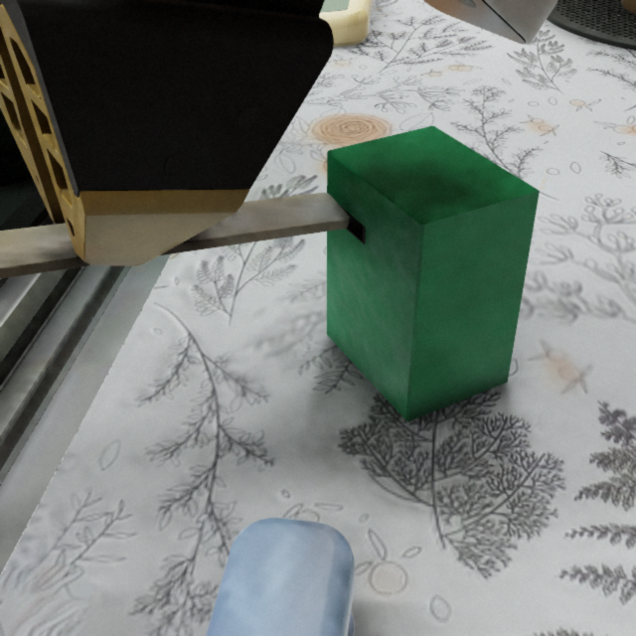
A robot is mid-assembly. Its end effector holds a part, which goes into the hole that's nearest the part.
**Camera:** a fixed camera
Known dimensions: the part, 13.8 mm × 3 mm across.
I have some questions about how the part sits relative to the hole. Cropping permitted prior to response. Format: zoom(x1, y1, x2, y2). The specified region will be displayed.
zoom(200, 100, 410, 310)
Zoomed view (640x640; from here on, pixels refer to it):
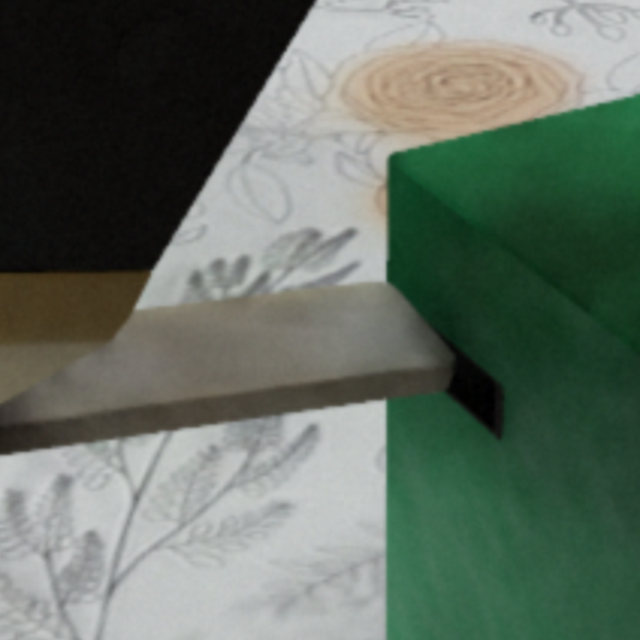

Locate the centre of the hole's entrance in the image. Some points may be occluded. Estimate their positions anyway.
[450, 369]

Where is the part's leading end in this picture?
[423, 332]

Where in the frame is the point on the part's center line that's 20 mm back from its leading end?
[224, 359]

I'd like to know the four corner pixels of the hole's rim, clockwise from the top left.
[408, 310], [495, 384], [494, 431], [408, 355]

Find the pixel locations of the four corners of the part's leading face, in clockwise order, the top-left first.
[390, 277], [464, 361], [457, 390], [383, 305]

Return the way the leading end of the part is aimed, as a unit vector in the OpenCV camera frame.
[0.86, -0.17, 0.48]

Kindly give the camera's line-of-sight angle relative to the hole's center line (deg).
64

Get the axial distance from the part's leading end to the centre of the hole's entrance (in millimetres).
2.8

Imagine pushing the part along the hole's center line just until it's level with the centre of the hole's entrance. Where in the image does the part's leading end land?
[450, 325]

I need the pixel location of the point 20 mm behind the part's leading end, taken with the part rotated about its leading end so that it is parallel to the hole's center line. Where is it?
[221, 387]

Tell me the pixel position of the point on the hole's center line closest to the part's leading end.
[423, 377]

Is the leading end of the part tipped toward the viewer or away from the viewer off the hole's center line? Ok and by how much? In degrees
5° away

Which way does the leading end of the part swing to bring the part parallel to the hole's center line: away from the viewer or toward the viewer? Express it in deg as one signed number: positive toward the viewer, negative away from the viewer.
5

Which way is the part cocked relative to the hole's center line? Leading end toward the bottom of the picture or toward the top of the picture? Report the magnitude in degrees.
6° down

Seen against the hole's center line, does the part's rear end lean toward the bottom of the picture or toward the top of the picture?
up

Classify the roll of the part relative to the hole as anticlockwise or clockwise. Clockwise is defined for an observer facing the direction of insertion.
clockwise

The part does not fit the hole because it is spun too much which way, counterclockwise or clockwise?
clockwise

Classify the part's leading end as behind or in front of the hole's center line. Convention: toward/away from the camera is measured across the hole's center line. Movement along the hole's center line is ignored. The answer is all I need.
in front
